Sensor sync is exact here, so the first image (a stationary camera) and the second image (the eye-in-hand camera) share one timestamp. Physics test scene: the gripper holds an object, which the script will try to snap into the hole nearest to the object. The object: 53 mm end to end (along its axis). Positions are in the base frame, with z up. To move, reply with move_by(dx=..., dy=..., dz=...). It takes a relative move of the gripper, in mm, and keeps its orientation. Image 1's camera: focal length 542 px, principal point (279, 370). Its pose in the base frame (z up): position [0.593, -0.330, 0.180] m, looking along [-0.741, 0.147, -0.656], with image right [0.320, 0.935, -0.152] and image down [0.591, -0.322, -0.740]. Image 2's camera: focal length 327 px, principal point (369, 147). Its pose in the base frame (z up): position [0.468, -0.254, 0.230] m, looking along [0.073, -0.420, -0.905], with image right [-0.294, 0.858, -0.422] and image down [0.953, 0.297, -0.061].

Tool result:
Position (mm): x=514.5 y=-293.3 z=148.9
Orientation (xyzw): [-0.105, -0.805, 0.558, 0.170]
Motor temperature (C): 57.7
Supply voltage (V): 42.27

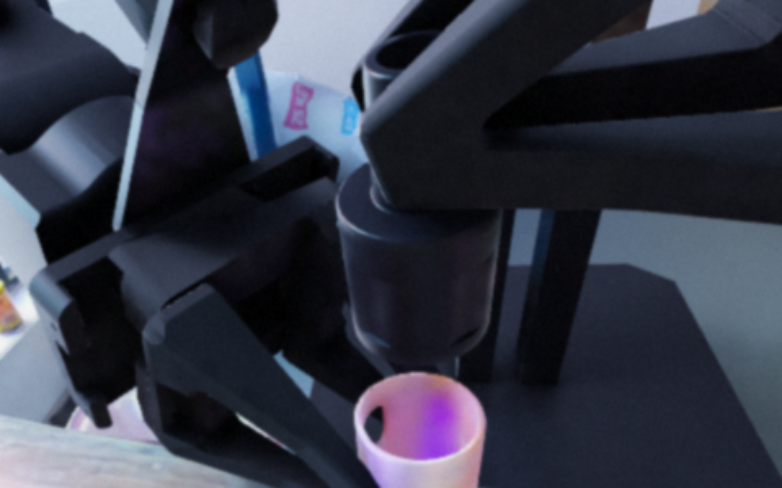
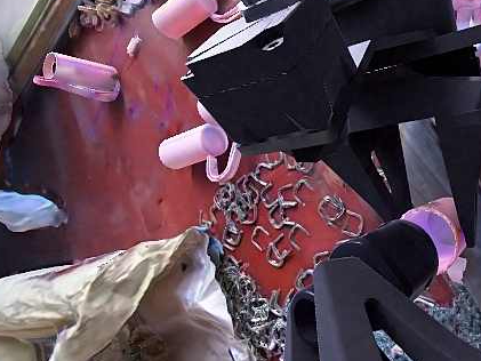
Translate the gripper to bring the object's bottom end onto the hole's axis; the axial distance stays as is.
move_by(dx=0.6, dy=-0.2, dz=0.0)
